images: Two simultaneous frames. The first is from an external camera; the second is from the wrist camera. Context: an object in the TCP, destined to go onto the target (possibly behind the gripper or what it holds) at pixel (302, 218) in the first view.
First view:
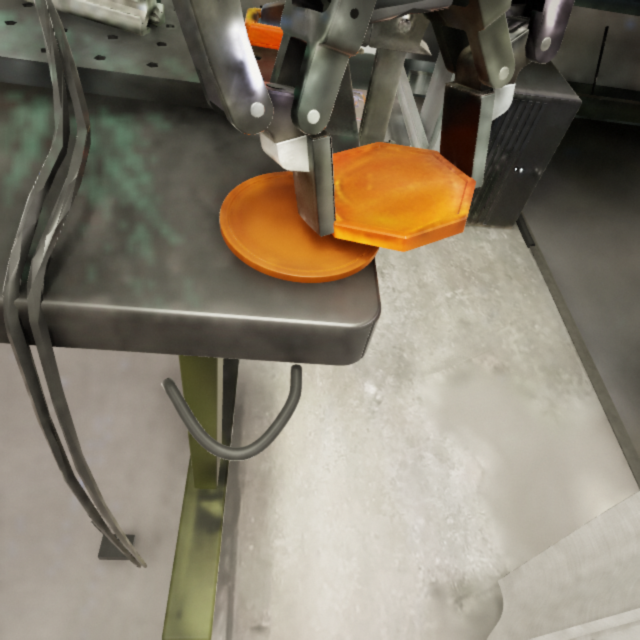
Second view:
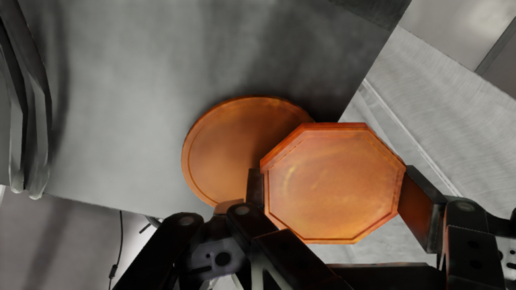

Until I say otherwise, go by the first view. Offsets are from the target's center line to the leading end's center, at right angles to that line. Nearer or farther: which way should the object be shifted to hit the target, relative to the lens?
Nearer
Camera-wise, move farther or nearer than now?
Nearer
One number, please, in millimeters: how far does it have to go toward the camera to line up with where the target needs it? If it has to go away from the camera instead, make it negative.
+13 mm
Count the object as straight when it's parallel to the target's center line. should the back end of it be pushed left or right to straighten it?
right
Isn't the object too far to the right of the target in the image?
Yes
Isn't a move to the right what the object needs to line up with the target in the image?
No
